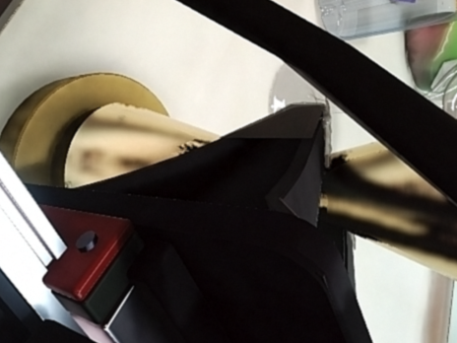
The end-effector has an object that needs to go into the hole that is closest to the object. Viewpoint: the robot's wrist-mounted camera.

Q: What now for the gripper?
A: Swing the object's rear end 2.8 degrees down in the image and 5.5 degrees closer to the camera, pivoting on its leading end. Move the object 4.5 mm farther from the camera. Then slide it straight in.
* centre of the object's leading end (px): (124, 170)
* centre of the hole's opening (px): (109, 168)
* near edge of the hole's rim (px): (51, 159)
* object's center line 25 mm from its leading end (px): (171, 174)
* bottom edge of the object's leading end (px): (113, 241)
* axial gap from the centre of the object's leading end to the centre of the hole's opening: 16.9 mm
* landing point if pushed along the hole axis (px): (101, 166)
